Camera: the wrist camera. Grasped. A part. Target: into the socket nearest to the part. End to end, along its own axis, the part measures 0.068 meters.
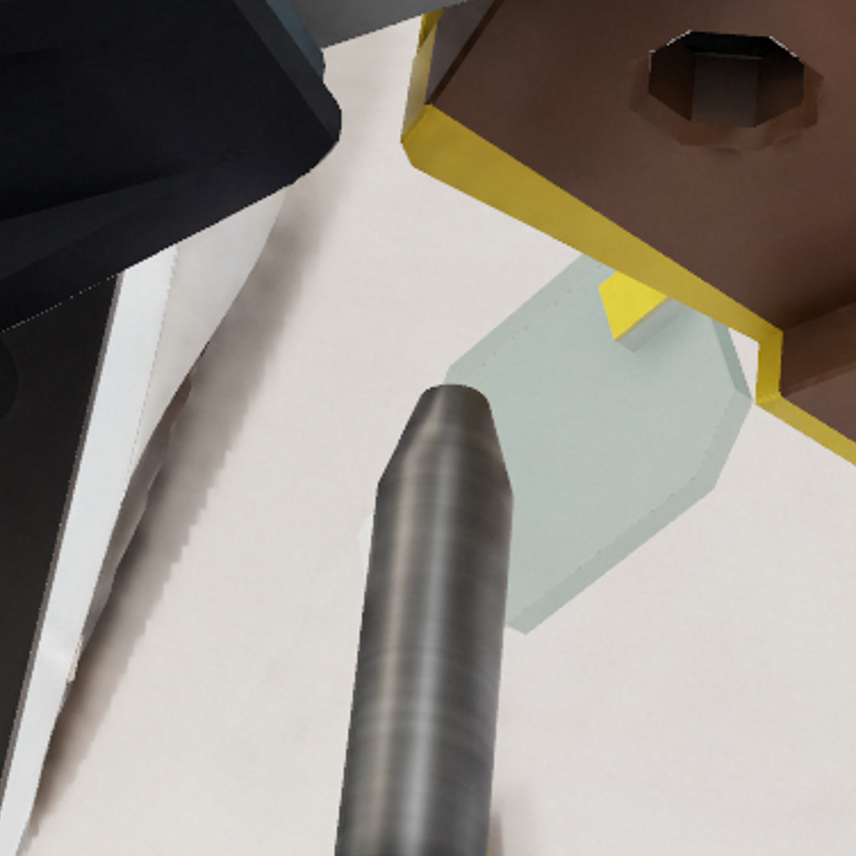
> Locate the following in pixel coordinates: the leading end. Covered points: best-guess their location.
[454, 400]
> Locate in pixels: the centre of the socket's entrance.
[724, 91]
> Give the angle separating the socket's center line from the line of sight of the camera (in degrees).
53
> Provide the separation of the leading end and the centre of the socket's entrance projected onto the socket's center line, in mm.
8.1
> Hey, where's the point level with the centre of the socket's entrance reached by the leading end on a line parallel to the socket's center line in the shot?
[472, 270]
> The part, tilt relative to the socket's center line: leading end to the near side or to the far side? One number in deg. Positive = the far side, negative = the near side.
7
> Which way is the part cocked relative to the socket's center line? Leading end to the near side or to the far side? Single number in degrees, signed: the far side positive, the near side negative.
7
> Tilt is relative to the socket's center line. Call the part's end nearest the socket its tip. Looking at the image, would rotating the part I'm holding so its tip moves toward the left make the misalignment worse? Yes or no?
Yes
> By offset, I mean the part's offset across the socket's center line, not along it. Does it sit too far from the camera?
Yes.
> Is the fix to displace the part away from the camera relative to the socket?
No
